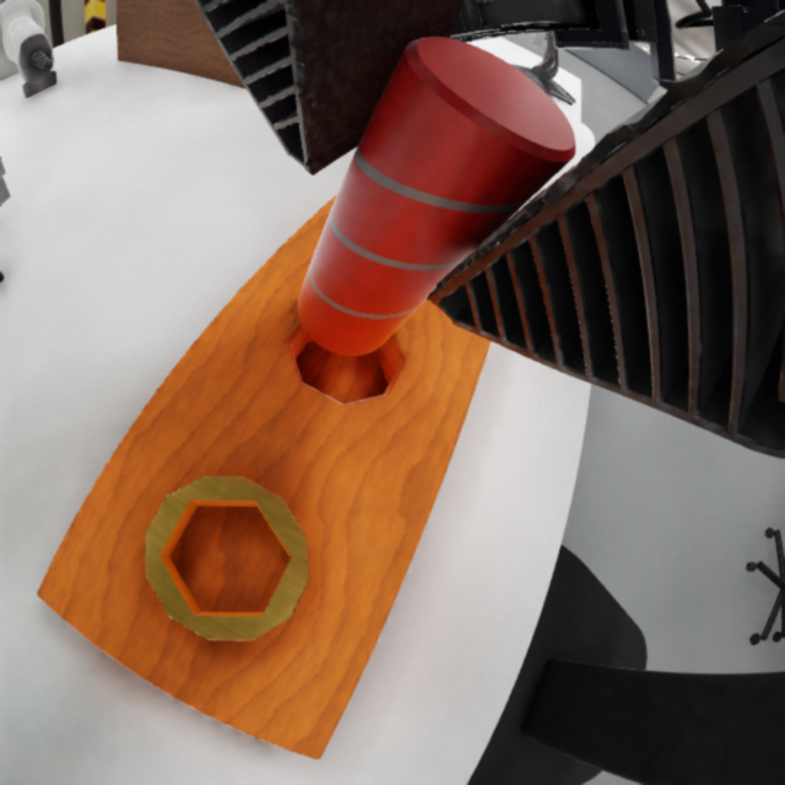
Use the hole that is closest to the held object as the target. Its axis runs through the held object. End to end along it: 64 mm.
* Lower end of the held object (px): (346, 310)
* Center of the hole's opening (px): (348, 350)
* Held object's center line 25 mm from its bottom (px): (383, 252)
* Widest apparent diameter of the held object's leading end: 98 px
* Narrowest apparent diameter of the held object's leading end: 85 px
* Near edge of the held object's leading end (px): (330, 353)
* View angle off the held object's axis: 31°
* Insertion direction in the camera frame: [-0.28, 0.43, 0.86]
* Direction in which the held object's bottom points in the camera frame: [-0.37, 0.25, 0.89]
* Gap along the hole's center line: 4.4 mm
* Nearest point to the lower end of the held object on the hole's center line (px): (352, 340)
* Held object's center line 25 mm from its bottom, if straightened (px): (371, 233)
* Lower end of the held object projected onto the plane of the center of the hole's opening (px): (343, 321)

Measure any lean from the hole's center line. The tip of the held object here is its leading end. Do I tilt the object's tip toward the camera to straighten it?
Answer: Yes.

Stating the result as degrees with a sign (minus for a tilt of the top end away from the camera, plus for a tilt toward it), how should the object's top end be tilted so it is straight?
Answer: -9°

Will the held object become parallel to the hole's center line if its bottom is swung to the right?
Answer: Yes

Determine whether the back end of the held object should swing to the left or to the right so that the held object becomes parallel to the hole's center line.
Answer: Left

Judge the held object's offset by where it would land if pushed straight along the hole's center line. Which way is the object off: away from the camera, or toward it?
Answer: away

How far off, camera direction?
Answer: 7.7 mm too far from the camera.

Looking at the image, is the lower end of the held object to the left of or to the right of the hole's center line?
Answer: Left
